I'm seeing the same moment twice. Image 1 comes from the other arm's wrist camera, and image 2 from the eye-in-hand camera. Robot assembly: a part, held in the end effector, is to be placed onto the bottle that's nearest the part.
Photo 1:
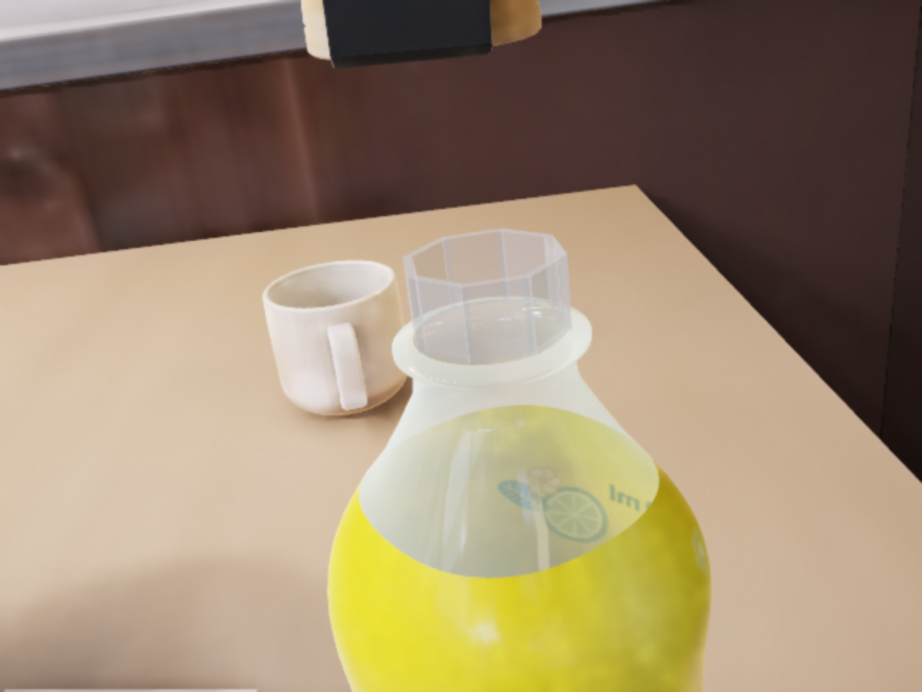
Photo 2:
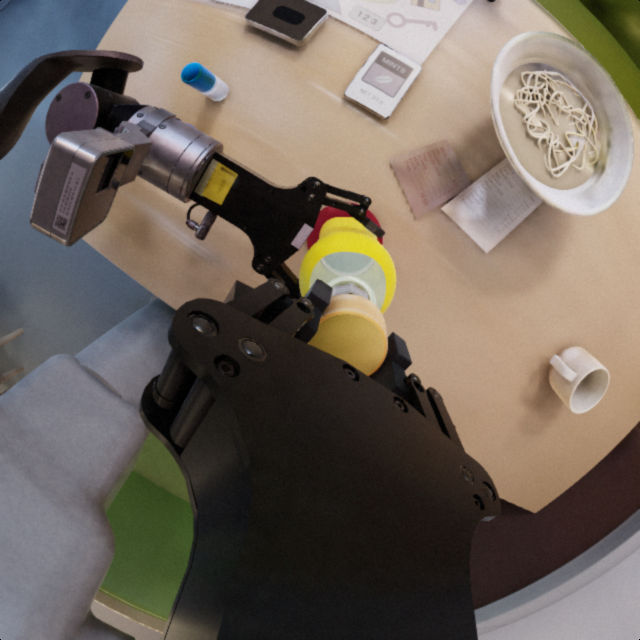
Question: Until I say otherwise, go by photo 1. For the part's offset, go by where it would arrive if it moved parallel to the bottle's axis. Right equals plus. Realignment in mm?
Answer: 4.8 mm

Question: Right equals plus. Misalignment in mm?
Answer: -4.8 mm

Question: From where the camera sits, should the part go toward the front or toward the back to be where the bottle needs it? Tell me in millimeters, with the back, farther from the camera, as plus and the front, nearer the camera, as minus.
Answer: +3.7 mm

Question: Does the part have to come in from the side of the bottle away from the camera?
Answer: No

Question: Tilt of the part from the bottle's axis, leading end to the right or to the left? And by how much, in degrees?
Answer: Left, 0.8 deg

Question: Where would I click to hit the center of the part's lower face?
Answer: (425, 41)

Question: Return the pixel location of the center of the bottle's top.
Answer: (483, 255)

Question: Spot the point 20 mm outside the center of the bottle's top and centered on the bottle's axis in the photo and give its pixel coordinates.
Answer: (469, 125)

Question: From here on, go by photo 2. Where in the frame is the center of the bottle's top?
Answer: (347, 313)

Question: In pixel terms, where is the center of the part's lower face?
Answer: (347, 329)

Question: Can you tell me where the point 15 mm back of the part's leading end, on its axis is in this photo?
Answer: (346, 347)

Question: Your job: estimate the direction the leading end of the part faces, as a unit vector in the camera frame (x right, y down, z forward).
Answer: [0.09, -0.40, 0.91]

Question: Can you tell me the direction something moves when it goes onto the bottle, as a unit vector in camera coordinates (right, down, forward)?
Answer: [0.09, -0.39, 0.92]

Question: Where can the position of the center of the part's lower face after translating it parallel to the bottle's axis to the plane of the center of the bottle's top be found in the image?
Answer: (347, 302)

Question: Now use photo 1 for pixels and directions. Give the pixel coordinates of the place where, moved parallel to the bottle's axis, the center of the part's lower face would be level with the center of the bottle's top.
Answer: (452, 267)
